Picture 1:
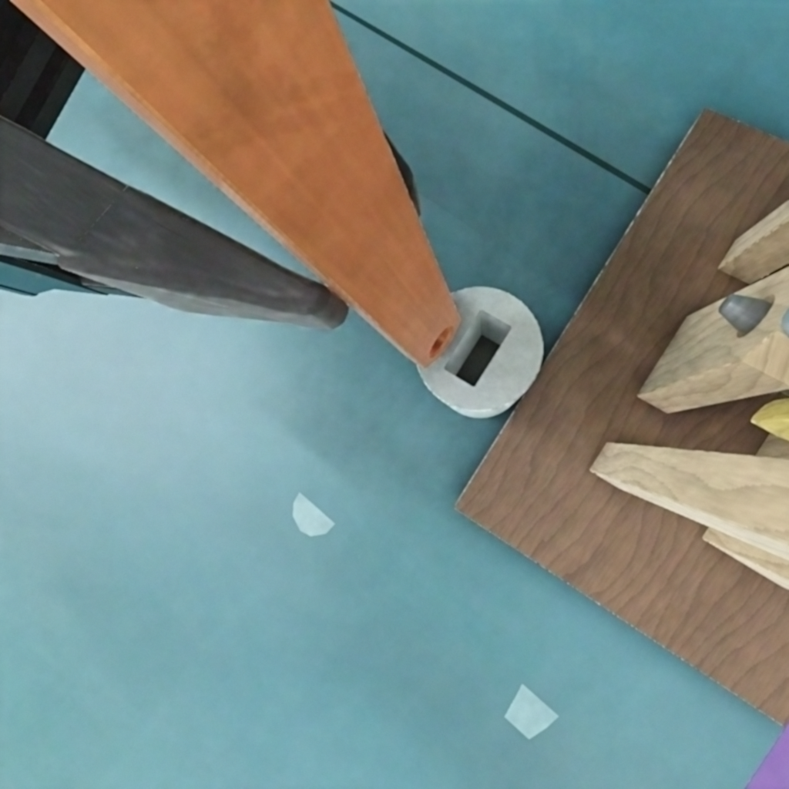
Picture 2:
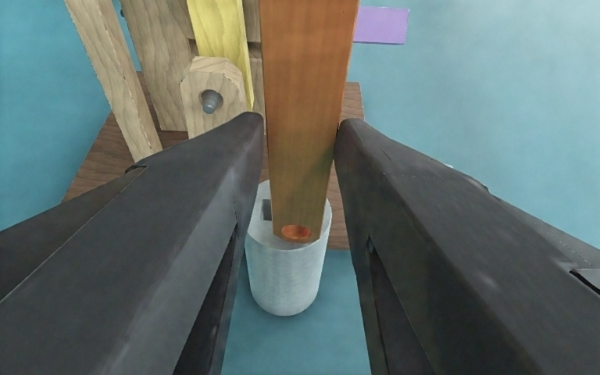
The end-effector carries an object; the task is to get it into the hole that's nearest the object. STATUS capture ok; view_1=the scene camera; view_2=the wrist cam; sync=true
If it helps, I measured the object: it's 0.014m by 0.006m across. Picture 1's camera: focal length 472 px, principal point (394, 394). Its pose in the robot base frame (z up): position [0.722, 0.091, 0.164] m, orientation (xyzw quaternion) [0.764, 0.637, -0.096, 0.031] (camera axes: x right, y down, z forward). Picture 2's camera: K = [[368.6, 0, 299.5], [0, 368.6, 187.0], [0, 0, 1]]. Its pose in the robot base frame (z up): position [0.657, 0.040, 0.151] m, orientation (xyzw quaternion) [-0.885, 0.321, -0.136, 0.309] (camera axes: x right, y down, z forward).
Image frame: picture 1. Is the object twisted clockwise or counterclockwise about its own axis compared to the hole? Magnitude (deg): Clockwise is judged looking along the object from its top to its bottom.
Clockwise, 4°
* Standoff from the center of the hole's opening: 0.5 mm
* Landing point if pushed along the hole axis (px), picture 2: (296, 235)
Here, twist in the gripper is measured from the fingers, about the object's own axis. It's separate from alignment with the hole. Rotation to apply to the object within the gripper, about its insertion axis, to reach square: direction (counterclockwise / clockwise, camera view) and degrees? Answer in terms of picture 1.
counterclockwise, 4°
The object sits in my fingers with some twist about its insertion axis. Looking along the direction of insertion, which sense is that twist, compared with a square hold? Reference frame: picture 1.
Clockwise
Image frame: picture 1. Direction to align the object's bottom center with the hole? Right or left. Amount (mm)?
Right, 9.7 mm
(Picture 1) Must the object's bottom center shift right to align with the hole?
Yes
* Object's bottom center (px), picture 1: (435, 341)
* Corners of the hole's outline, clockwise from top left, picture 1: (480, 308), (512, 327), (474, 387), (443, 368)
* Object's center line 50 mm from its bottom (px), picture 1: (374, 255)
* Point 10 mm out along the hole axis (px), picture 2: (286, 191)
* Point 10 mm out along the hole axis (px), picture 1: (476, 340)
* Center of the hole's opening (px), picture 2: (286, 210)
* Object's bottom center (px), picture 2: (297, 234)
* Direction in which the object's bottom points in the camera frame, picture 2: [-0.03, 0.57, 0.82]
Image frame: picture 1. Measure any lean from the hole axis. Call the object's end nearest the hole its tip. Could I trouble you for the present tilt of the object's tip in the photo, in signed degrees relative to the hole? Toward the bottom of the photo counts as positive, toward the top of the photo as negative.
+3°
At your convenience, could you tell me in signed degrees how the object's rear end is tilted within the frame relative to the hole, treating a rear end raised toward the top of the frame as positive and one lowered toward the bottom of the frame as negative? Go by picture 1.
+3°
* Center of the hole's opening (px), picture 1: (477, 348)
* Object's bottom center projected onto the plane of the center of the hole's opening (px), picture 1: (435, 342)
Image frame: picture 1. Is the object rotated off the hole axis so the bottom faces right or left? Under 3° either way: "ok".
Right
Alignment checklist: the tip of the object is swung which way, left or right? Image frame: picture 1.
right
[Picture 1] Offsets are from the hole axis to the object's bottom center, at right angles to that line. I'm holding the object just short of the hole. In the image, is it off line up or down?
up
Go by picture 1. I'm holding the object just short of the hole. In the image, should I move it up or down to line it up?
down
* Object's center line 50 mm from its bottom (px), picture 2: (303, 116)
